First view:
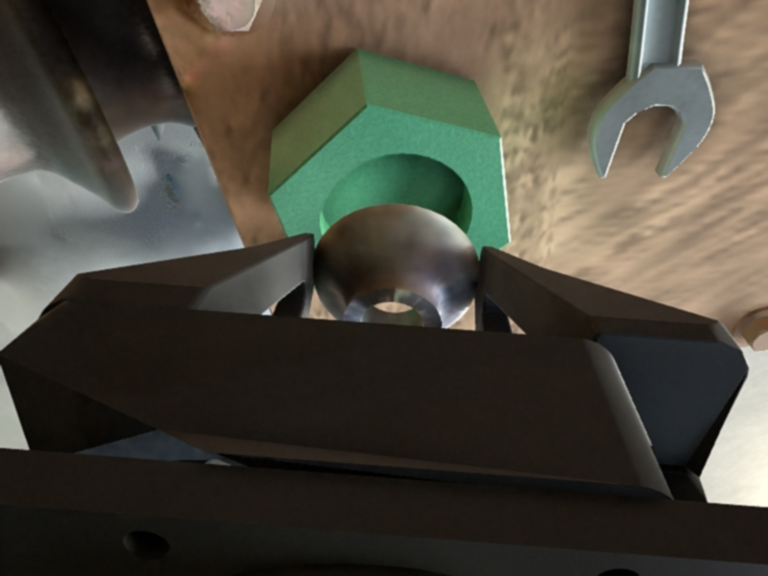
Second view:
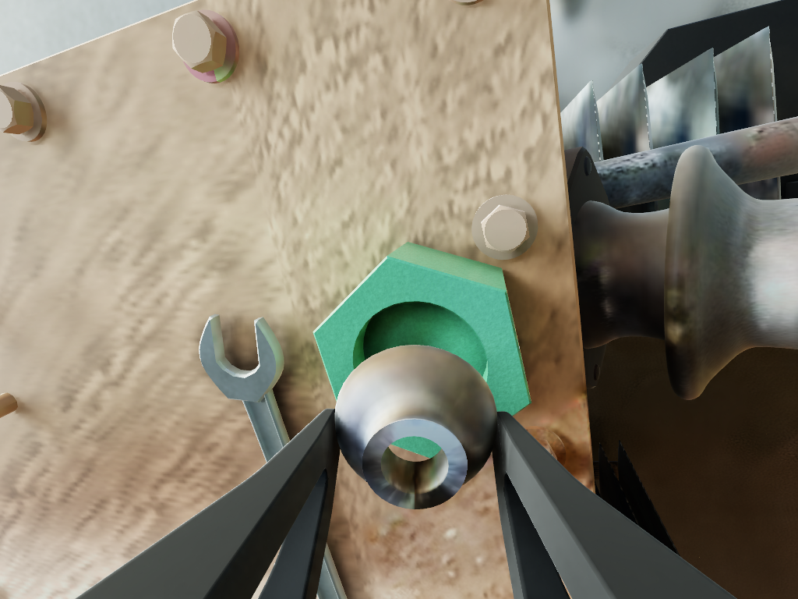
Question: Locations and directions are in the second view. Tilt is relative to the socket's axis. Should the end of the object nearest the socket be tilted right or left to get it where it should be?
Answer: right
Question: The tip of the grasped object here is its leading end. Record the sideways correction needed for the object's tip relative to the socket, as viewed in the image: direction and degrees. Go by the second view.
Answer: Right, 9°
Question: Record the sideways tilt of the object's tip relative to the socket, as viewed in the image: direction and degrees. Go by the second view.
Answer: Left, 9°
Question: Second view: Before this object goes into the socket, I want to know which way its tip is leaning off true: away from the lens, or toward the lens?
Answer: Away from the lens
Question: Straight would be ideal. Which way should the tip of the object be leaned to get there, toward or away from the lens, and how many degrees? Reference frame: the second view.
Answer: Toward the lens, 3°
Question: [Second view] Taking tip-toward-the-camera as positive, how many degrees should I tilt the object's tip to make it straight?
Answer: 3 degrees
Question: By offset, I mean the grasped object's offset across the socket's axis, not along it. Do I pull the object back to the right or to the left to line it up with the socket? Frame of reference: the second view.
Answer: left
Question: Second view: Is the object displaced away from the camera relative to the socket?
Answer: Yes
